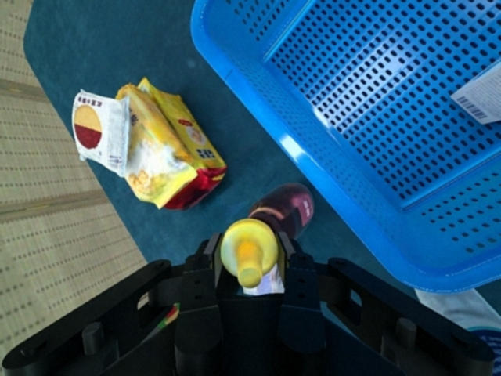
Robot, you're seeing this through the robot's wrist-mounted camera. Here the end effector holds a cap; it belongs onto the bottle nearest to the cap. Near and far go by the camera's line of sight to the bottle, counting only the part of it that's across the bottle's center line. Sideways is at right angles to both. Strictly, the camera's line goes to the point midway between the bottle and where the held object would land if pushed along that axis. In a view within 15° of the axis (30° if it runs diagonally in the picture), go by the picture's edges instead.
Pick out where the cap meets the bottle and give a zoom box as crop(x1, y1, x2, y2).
crop(170, 160, 310, 300)
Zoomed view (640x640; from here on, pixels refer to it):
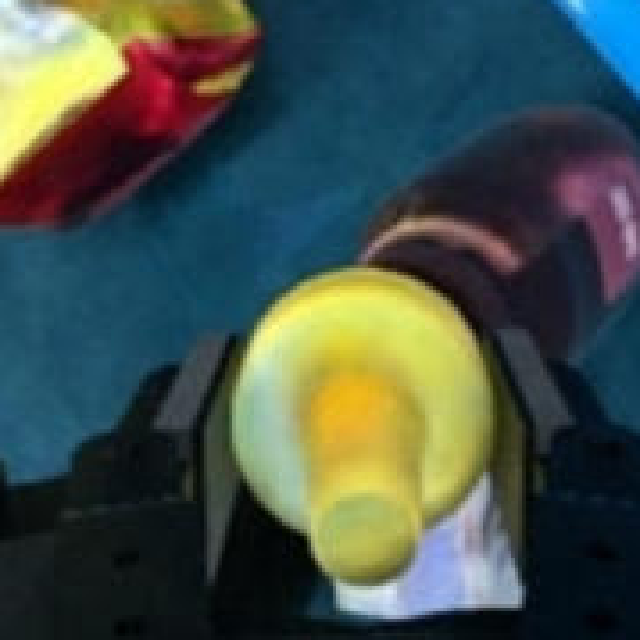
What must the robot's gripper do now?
Swing the cap's back end 18° toward the top of the picture and 19° further from the camera, pivoting on its leading end. Then slide it straight on.
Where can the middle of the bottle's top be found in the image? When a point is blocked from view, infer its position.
(405, 348)
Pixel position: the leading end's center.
(363, 385)
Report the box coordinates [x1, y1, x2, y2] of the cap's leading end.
[242, 269, 483, 498]
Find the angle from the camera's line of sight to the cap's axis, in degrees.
24°
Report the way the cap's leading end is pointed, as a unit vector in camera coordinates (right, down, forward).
[-0.01, -0.14, 0.99]
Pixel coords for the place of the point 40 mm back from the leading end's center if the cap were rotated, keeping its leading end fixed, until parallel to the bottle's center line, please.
(229, 507)
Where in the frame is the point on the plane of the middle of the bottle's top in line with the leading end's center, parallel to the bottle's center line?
(404, 348)
